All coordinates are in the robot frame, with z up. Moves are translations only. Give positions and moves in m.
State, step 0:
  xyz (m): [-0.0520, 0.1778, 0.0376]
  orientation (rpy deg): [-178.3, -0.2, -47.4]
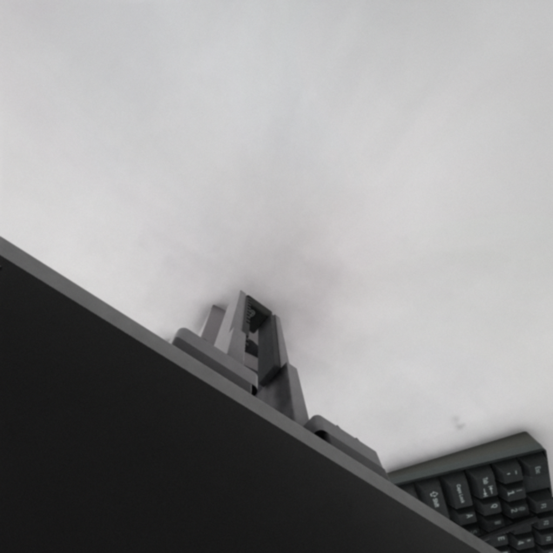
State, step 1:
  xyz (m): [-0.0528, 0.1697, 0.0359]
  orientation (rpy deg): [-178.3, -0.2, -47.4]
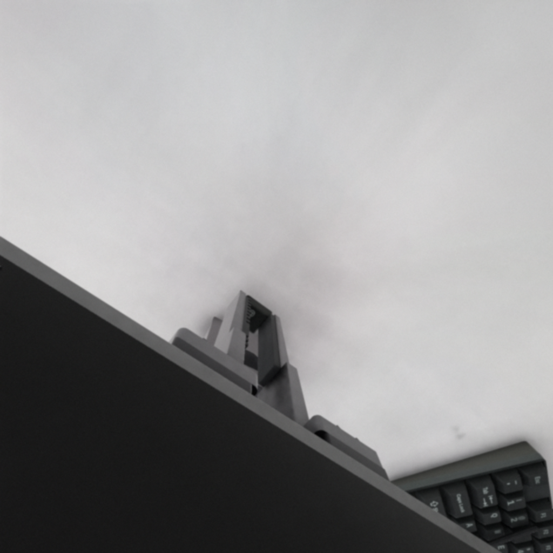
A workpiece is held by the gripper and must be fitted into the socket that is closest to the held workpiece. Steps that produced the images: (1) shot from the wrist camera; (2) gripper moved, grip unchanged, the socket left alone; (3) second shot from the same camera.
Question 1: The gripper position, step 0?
[-0.0520, 0.1778, 0.0376]
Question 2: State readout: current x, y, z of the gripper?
[-0.0528, 0.1697, 0.0359]
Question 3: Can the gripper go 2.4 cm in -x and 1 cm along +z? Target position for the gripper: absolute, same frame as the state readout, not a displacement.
[-0.0768, 0.1697, 0.0459]
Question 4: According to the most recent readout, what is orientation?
[-178.3, -0.2, -47.4]
